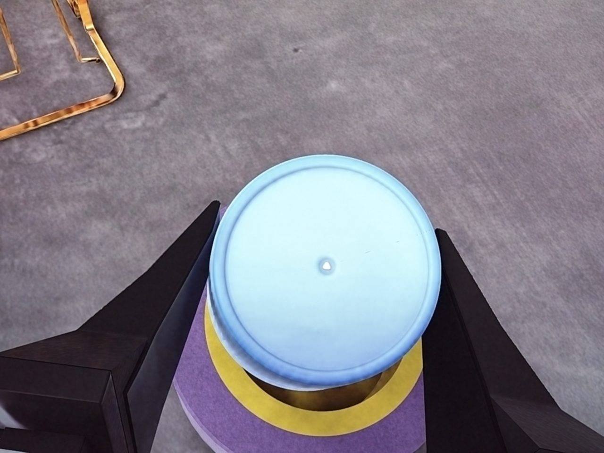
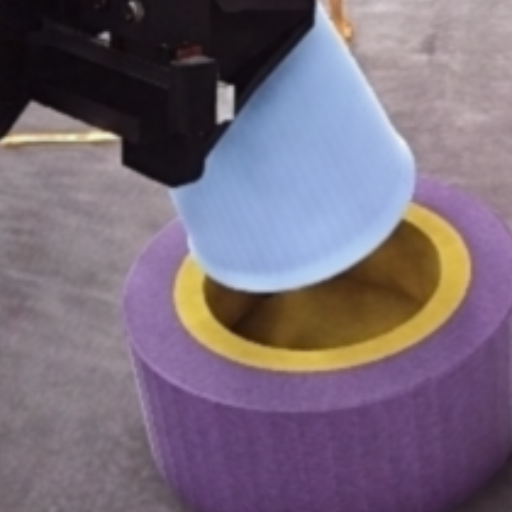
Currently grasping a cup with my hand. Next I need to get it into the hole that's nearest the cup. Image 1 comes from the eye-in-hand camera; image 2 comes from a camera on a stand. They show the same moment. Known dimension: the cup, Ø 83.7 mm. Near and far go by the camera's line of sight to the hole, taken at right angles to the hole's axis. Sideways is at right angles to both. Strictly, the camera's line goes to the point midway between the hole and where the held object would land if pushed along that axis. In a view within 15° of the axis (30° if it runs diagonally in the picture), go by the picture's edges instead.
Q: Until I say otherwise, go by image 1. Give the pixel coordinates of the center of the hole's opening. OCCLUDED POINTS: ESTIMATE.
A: x=319, y=316

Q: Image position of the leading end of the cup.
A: x=307, y=288

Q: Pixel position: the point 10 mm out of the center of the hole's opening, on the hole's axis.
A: x=323, y=309

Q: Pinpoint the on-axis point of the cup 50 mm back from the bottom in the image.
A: x=313, y=280

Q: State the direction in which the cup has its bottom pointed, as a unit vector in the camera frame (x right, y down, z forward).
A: [-0.04, 0.16, 0.99]

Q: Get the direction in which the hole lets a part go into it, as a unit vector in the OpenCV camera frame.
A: [-0.14, 0.42, 0.90]

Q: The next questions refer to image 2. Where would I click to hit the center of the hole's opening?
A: x=322, y=272

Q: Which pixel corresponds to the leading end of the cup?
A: x=301, y=200

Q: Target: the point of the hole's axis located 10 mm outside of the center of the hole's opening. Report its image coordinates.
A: x=319, y=250

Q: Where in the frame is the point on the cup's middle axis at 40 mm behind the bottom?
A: x=259, y=117

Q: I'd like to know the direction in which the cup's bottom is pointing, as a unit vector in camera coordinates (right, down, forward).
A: [0.28, 0.70, 0.66]

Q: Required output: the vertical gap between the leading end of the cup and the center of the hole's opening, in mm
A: 25 mm

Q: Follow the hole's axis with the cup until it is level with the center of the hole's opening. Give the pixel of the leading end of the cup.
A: x=308, y=258

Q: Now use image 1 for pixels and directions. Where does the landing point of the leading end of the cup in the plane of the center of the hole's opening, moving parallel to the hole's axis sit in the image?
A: x=299, y=305

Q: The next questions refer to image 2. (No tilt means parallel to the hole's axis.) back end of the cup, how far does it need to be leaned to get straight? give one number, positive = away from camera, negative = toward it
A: +9°

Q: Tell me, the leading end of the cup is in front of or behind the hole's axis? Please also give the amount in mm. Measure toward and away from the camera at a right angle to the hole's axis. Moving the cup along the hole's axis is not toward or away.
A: Behind, 10 mm

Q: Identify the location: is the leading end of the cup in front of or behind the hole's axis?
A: Behind

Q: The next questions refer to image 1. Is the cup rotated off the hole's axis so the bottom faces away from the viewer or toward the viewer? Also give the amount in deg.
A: Away, 17°
